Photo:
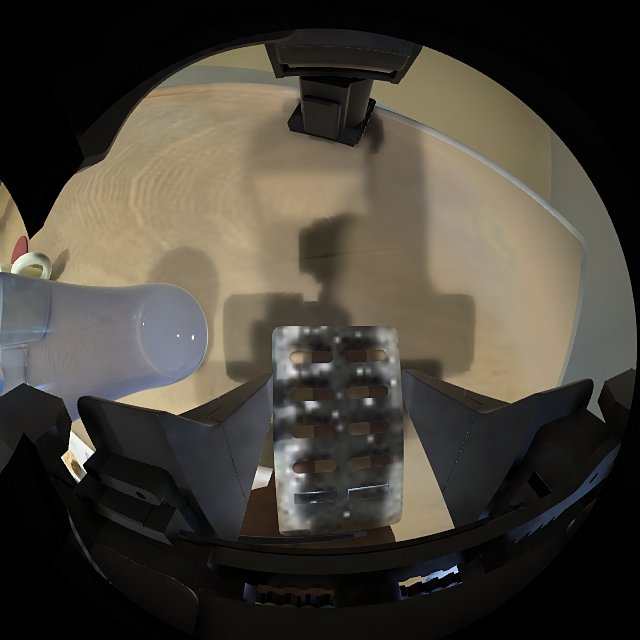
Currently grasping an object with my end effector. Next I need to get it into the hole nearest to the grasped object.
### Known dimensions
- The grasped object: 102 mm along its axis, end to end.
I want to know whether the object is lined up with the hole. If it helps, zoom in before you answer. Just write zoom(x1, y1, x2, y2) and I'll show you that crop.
zoom(150, 260, 530, 640)
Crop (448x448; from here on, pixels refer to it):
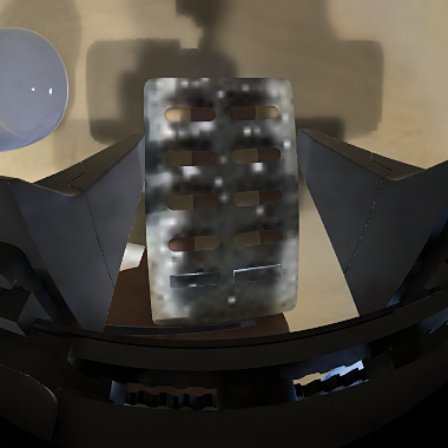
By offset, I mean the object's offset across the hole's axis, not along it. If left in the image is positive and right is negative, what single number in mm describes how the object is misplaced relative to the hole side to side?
-24.9 mm
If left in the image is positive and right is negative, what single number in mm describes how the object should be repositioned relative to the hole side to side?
+24.9 mm
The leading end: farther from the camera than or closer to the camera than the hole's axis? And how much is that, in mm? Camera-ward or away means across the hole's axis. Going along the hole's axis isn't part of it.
2.6 mm farther
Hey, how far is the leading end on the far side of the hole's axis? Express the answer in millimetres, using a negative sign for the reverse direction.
2.6
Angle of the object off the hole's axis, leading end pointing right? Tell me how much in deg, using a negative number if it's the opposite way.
-1
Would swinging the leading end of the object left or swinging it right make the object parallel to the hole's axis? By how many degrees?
1° right
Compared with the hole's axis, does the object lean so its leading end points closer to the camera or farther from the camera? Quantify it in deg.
18° closer
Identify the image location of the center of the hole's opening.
[165, 332]
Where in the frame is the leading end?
[227, 321]
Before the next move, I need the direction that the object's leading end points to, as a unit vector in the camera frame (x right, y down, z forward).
[0.03, 0.96, -0.27]
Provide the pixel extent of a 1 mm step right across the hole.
2.5
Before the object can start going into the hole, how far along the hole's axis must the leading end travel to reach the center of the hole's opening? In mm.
2.1 mm
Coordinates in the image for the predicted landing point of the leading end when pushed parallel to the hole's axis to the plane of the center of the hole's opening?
[227, 324]
